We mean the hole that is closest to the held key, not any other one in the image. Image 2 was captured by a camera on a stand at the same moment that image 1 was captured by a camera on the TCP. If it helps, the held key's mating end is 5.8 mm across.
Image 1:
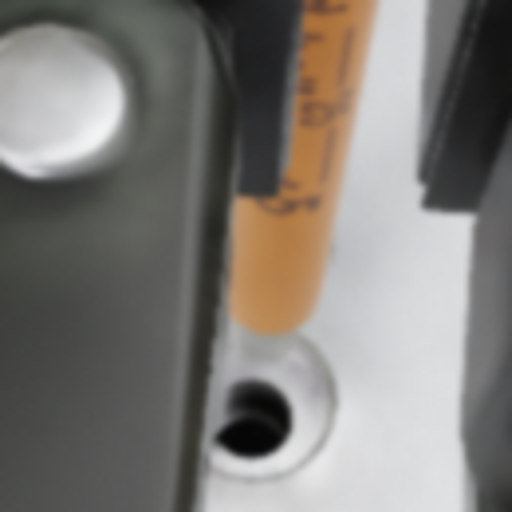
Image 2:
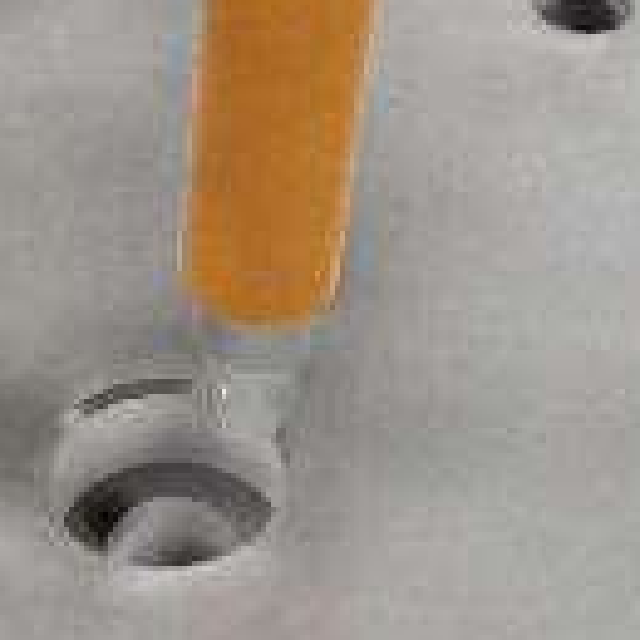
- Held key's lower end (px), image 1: (263, 339)
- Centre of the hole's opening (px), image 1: (254, 400)
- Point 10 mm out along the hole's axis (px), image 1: (257, 368)
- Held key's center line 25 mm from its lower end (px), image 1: (280, 216)
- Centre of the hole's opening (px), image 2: (167, 471)
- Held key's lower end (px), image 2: (241, 419)
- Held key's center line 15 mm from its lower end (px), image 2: (263, 223)
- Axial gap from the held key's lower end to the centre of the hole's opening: 1.4 mm
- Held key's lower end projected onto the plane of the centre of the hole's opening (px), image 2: (241, 435)
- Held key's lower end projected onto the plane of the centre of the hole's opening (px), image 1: (262, 344)
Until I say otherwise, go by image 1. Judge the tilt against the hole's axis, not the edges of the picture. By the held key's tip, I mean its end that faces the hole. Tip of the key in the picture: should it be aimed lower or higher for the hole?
higher
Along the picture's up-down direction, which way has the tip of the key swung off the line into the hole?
Downward
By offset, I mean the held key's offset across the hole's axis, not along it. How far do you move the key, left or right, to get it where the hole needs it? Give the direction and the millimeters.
0.6 mm left
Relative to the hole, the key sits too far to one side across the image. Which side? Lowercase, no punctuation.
right
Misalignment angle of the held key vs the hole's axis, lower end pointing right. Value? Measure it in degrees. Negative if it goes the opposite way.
-1
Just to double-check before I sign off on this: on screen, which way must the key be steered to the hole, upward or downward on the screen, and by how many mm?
Downward, 4.5 mm
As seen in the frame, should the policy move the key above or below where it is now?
Below
